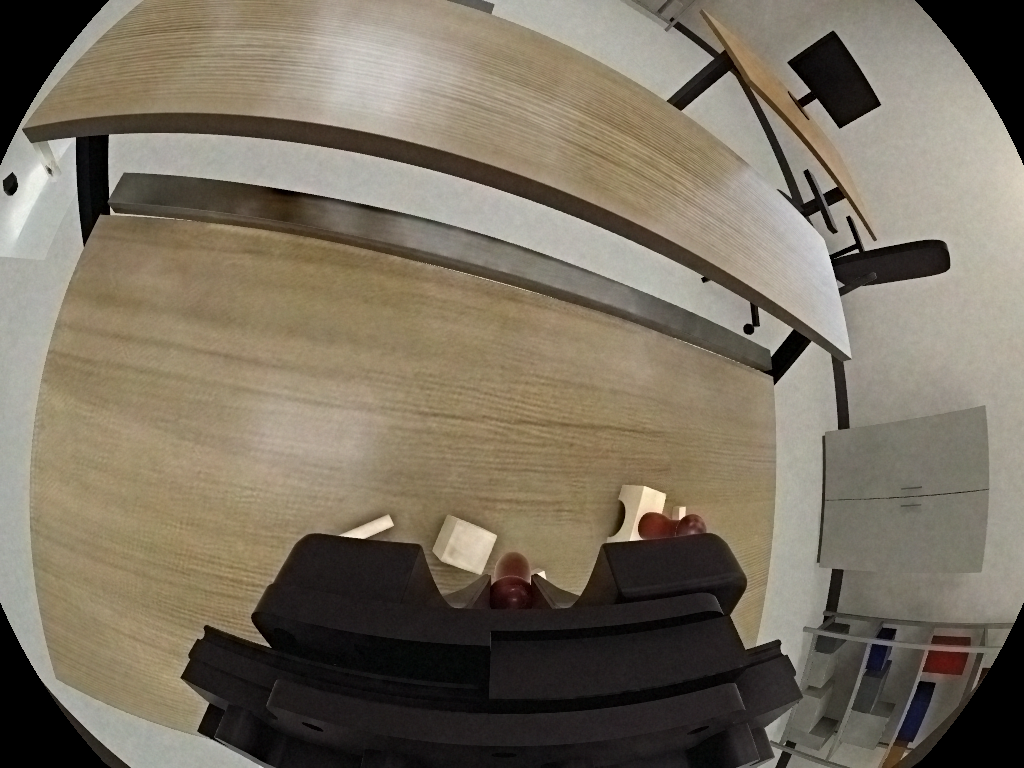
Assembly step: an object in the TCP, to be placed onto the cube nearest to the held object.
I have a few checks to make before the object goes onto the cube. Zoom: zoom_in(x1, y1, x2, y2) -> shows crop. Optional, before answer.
zoom_in(390, 450, 630, 690)
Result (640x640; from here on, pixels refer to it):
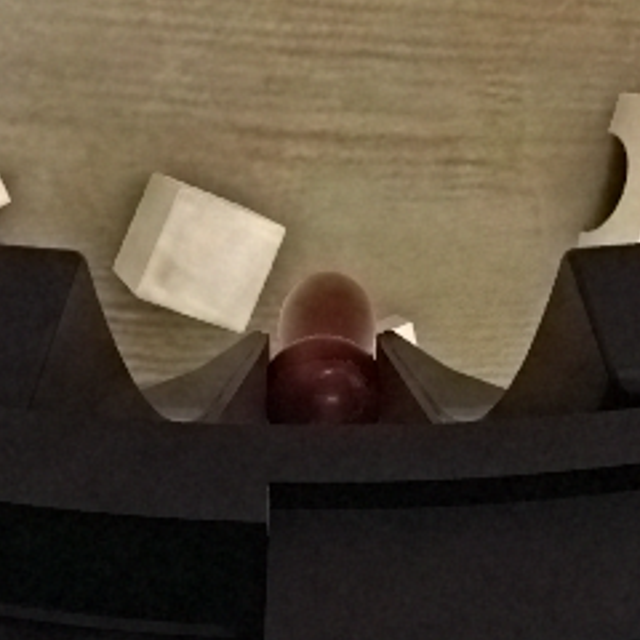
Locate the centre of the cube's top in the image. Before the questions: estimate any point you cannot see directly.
(214, 263)
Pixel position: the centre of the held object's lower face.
(328, 310)
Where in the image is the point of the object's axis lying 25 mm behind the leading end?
(327, 338)
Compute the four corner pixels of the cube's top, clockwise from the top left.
(183, 187), (289, 228), (244, 335), (136, 298)
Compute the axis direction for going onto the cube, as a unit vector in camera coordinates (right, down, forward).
[-0.41, 0.17, 0.90]
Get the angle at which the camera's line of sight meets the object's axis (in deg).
12
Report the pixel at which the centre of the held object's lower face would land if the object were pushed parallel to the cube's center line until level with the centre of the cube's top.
(263, 270)
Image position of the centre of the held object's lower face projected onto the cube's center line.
(271, 304)
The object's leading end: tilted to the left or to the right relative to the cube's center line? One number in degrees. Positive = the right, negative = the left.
24
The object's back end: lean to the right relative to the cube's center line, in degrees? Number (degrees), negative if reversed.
-24
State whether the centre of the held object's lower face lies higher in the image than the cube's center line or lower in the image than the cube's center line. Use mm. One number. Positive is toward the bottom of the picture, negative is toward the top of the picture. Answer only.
2.8
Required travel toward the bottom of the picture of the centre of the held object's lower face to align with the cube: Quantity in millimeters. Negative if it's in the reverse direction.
-2.8
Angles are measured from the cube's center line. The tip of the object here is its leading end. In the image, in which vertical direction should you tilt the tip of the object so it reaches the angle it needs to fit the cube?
Up
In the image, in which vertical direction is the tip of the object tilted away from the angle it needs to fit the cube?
Down
